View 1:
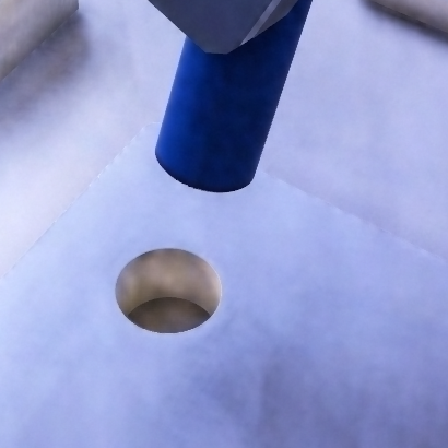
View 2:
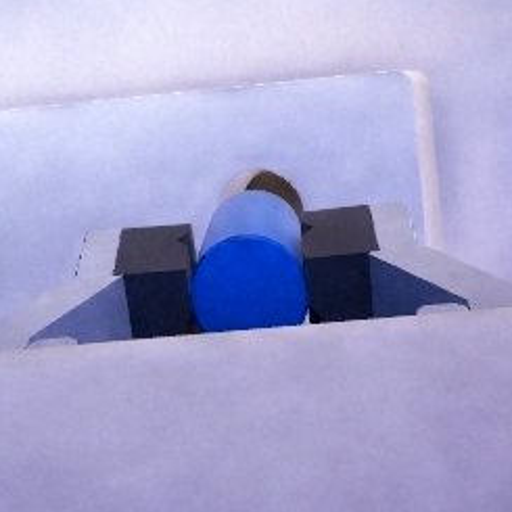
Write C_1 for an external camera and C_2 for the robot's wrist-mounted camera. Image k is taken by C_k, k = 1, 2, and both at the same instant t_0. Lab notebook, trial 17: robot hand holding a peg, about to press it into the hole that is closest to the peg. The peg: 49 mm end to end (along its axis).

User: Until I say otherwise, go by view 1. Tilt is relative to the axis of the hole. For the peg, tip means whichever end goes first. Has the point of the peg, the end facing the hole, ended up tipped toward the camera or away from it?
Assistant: Toward the camera
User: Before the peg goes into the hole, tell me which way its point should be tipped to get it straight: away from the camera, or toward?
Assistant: Away
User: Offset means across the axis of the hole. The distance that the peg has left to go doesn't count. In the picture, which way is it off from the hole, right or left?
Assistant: right
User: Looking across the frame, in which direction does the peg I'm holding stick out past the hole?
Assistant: To the right.
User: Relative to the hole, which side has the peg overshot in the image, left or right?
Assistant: Right
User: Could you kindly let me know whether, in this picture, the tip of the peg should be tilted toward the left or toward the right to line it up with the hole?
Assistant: The tip should be tilted toward the right.
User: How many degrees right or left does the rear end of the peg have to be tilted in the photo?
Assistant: 13° left.
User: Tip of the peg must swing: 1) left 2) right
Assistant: 2
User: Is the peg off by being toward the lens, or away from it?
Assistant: Away from the lens, 5.6 mm.
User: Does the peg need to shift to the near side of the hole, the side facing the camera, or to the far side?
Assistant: near
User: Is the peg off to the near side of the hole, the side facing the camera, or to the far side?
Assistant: far
